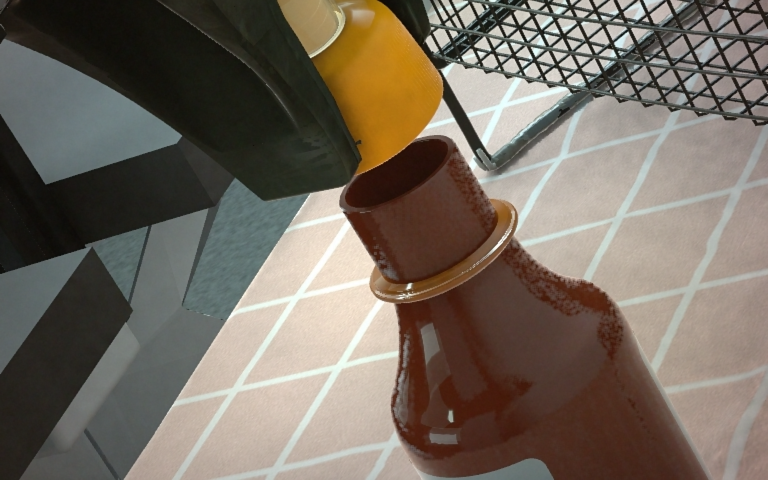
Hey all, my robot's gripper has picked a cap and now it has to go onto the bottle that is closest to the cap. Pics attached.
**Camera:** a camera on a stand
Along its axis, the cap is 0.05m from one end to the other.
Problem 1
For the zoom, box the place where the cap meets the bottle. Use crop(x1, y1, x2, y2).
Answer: crop(210, 0, 550, 340)
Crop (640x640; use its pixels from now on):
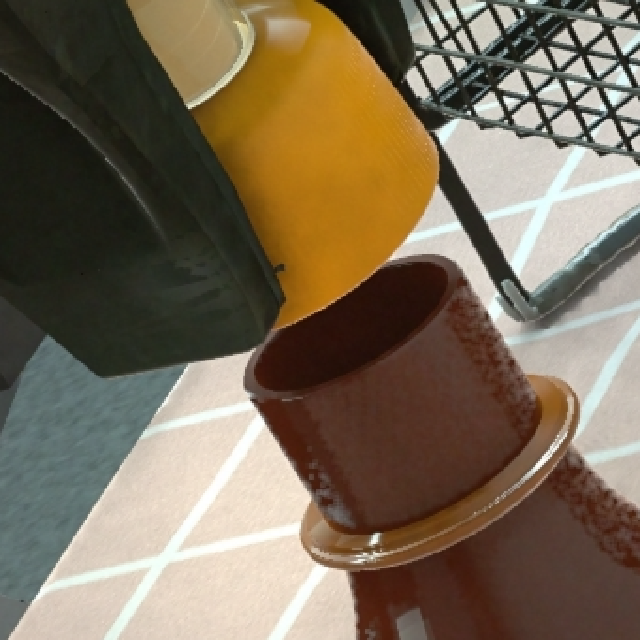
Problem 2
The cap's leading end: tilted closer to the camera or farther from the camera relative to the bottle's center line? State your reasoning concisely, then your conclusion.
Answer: If it were straight, the cap would be seen about 70° from end-on
It's seen about 61° from end-on
Its tail end leans 70 - 61 = 9° closer to the camera, so its leading end points farther from the camera
So: Farther
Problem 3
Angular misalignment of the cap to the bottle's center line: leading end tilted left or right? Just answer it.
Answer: Right
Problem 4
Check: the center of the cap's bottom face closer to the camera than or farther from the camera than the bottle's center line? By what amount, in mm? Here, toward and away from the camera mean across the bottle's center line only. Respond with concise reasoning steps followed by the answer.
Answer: Leading end at [297, 231], bottle at [351, 325]
Gap along the axis ≈ 11.2 mm
Pushed straight on, it lands at [350, 323]
Its miss has a component of 1.8 px farther from the camera
Scale that way ≈ 3.69 px/mm
Offset = 1.8 / 3.69 = 0.5 mm
So: Farther, 0.5 mm
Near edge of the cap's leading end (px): [339, 302]
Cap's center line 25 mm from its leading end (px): [172, 41]
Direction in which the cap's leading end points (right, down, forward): [0.48, 0.71, 0.52]
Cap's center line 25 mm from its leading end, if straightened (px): [175, 21]
